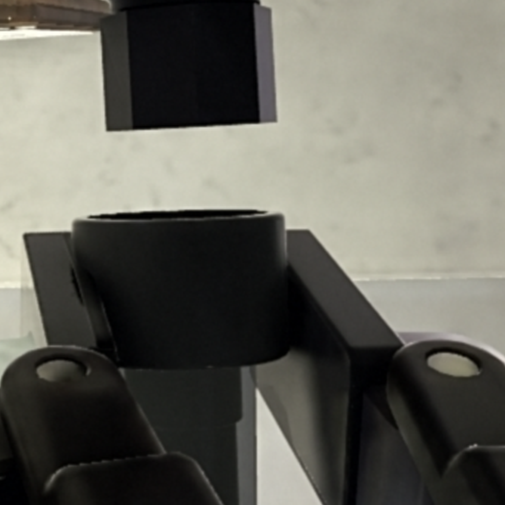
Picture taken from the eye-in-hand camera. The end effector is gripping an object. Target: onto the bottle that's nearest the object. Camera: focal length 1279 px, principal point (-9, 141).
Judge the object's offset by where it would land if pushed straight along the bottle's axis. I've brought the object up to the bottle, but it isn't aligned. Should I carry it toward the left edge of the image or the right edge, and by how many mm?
The right edge, 2.2 mm
